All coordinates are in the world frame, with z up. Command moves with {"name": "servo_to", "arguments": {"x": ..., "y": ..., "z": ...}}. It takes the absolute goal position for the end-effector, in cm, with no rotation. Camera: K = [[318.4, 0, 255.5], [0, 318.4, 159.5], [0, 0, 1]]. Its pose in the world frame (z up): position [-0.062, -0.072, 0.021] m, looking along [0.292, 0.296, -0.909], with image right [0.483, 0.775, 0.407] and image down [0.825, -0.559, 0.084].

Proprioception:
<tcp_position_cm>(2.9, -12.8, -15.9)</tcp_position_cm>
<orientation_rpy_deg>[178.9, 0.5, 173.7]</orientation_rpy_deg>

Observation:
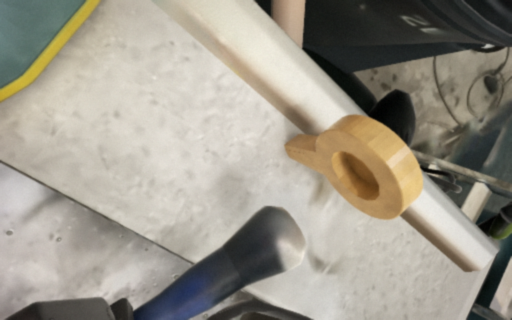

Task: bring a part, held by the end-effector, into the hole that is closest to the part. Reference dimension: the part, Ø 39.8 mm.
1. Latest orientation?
[178.9, 0.5, 173.7]

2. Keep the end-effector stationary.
{"name": "servo_to", "arguments": {"x": 2.9, "y": -12.8, "z": -15.9}}
